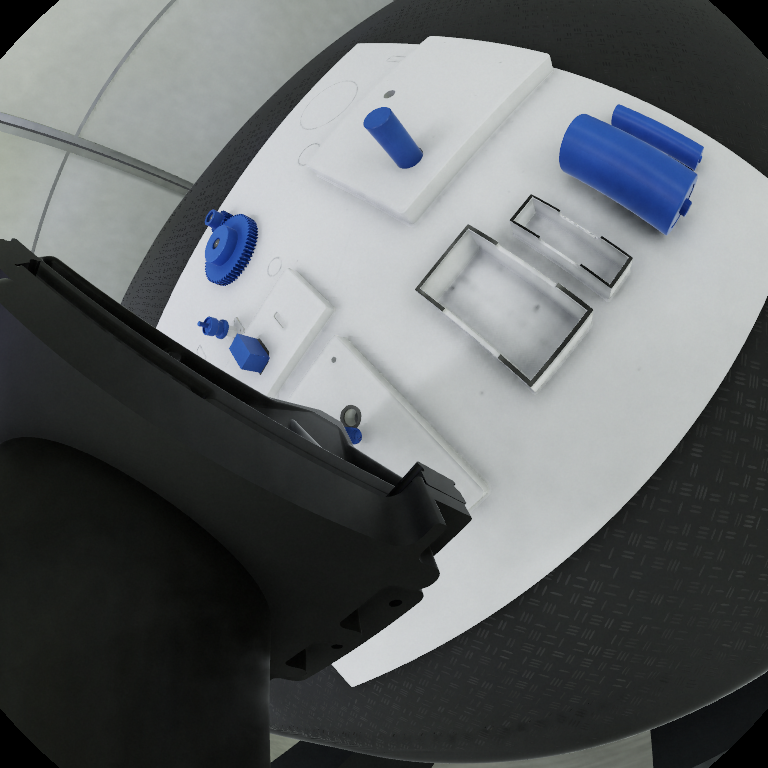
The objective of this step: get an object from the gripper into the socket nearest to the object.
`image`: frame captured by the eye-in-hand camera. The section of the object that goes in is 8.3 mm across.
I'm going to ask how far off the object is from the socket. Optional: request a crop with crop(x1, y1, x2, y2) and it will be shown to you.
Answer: crop(300, 390, 400, 490)
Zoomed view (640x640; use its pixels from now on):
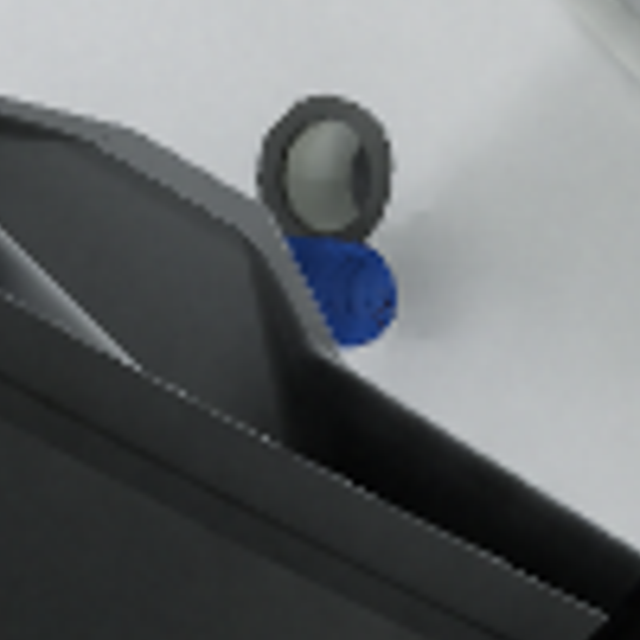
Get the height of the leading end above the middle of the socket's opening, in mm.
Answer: 3.1 mm
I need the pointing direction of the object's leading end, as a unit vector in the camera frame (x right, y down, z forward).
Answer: [0.47, 0.15, 0.87]
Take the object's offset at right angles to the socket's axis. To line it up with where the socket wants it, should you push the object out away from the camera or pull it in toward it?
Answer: Push out
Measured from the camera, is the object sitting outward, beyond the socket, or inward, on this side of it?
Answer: Inward
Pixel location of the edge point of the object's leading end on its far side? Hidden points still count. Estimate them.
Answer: (305, 294)
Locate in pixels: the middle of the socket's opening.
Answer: (324, 176)
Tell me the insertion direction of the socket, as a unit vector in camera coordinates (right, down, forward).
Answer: [0.49, 0.10, 0.87]
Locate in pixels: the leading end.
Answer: (351, 295)
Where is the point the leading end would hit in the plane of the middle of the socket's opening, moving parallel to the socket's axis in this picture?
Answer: (374, 294)
